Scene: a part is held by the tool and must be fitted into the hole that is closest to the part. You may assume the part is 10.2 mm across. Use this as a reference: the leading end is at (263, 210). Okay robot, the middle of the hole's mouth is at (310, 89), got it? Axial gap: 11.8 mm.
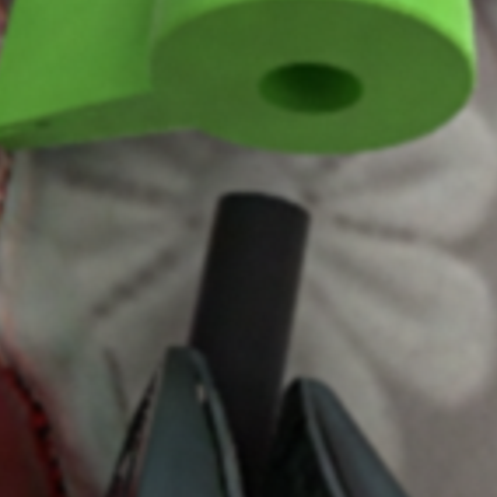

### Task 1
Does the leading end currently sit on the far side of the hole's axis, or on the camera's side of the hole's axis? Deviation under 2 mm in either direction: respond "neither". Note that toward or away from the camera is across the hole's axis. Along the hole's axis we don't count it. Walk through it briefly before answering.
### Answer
Leading end at (263, 210), hole at (310, 89)
Gap along the axis ≈ 11.8 mm
Pushed straight in, it lands at (270, 110)
Its miss has a component of 22.4 px away from the camera
Scale that way ≈ 4.31 px/mm
Offset = 22.4 / 4.31 = 5.2 mm
So: far side

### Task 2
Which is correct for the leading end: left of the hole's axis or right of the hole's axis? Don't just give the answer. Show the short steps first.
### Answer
Leading end at (263, 210), hole at (310, 89)
Gap along the axis ≈ 11.8 mm
Pushed straight in, it lands at (270, 110)
Its miss has a component of 39.5 px left
Scale that way ≈ 9.28 px/mm
Offset = 39.5 / 9.28 = 4.3 mm
So: left

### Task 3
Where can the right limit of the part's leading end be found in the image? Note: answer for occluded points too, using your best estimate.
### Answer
(311, 218)

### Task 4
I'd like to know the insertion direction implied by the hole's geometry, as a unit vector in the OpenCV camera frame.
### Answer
[0.06, -0.93, 0.37]

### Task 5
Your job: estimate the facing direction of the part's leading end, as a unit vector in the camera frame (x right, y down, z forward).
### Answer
[0.17, -0.91, 0.38]

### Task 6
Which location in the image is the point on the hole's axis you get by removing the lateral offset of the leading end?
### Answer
(306, 195)

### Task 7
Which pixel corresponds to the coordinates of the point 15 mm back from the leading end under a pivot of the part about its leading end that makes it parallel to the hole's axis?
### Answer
(254, 352)
